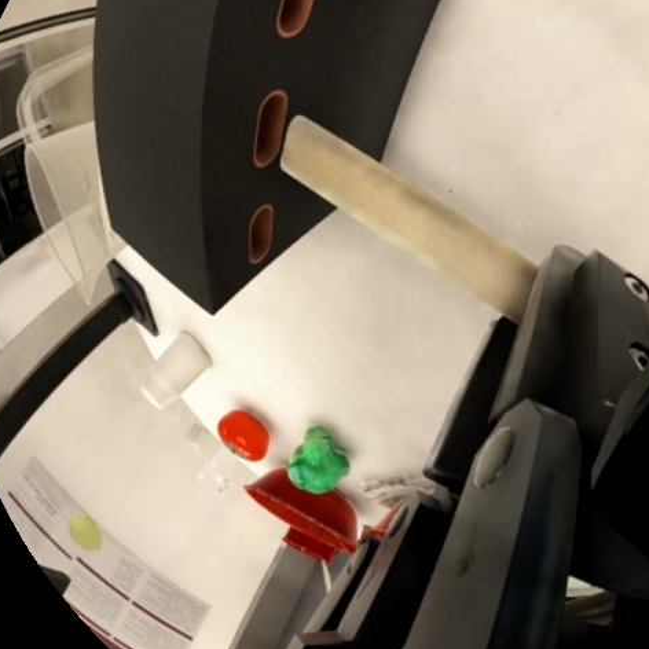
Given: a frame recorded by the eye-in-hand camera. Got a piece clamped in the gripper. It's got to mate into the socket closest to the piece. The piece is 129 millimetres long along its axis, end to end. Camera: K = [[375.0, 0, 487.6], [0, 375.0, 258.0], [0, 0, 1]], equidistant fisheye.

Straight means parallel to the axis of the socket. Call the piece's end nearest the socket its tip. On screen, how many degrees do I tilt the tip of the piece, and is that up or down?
6°, down
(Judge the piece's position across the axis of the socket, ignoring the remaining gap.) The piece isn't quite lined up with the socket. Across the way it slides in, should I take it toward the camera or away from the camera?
toward
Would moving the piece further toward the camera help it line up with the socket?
Yes
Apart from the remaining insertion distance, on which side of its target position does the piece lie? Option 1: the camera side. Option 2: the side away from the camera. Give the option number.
2
